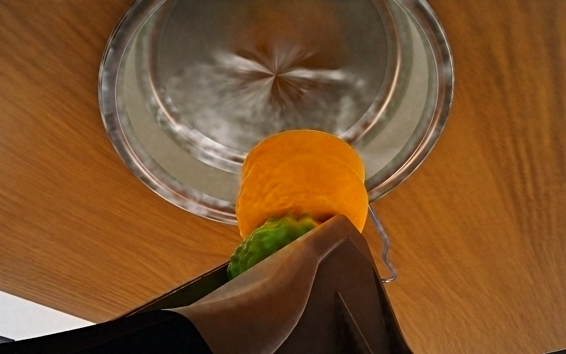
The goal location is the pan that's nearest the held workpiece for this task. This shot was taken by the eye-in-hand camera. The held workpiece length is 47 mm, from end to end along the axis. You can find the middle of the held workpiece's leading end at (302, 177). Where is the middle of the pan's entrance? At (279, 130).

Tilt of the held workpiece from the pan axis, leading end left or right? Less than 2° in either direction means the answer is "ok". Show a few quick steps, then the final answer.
Leading end at (302, 177)
20 mm back along its center line: (302, 227)
If it were straight, that would be at (308, 231)
The difference has a component of 5.8 px left
At about 3.67 px/mm, that's 5.8 / 3.67 = 1.6 mm
Its tail end leans asin(1.6 / 20) = 5° that way, so its leading end points right
Answer: Right
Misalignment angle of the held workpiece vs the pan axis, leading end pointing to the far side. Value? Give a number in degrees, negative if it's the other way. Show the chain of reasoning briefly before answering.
If it were straight, the held workpiece would be seen about 48° from end-on
It's seen about 43° from end-on
Its tail end leans 48 - 43 = 5° to the near side, so its leading end points to the far side
Answer: 5
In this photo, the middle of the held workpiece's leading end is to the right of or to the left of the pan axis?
Right
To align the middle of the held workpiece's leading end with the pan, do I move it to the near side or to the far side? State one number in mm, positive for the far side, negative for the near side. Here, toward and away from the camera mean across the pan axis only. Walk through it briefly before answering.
Leading end at (302, 177), pan at (279, 130)
Gap along the axis ≈ 3.8 mm
Pushed straight in, it lands at (300, 168)
Its miss has a component of 40.7 px to the far side
Scale that way ≈ 2.41 px/mm
Offset = 40.7 / 2.41 = 16.9 mm
Answer: -16.9
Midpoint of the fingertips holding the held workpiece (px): (294, 249)
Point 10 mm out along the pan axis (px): (281, 154)
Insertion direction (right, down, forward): [-0.06, -0.74, 0.67]
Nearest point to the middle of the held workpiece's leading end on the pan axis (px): (280, 138)
